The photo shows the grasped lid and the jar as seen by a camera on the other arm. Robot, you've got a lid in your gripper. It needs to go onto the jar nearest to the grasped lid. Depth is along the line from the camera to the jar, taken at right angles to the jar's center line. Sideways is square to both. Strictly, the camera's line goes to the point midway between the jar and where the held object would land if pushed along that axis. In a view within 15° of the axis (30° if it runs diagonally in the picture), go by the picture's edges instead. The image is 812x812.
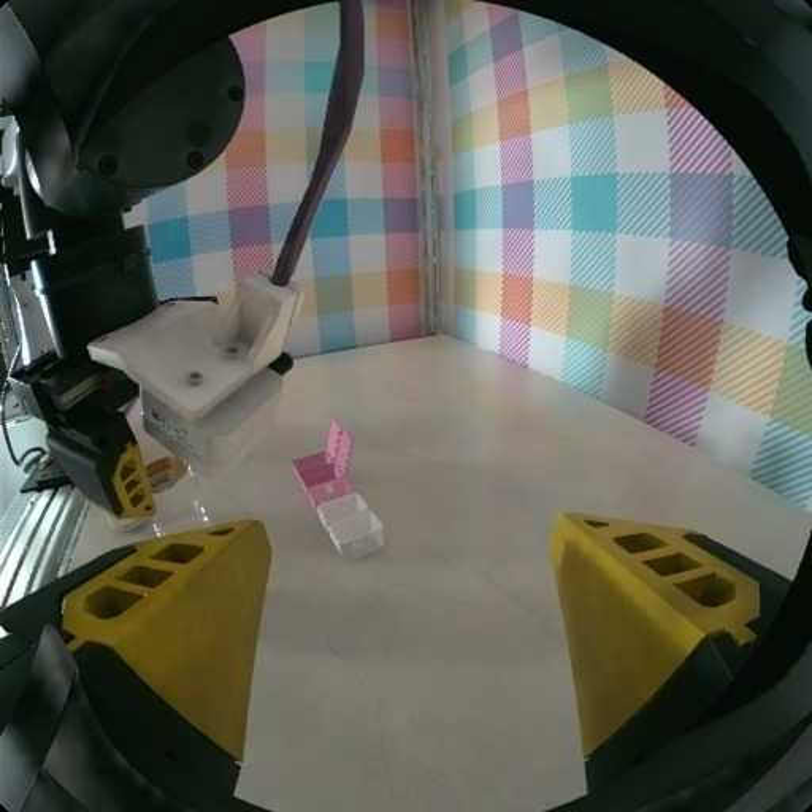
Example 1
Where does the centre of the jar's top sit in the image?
x=176, y=513
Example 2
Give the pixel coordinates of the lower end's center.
x=170, y=492
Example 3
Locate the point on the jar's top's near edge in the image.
x=182, y=527
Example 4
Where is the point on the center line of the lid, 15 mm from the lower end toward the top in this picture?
x=161, y=473
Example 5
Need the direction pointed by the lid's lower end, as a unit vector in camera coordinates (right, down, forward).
[0.03, 0.86, 0.51]
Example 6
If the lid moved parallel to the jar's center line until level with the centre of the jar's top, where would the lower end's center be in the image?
x=178, y=512
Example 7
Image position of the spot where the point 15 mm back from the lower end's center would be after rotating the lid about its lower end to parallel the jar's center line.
x=162, y=471
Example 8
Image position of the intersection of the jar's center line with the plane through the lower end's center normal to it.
x=168, y=492
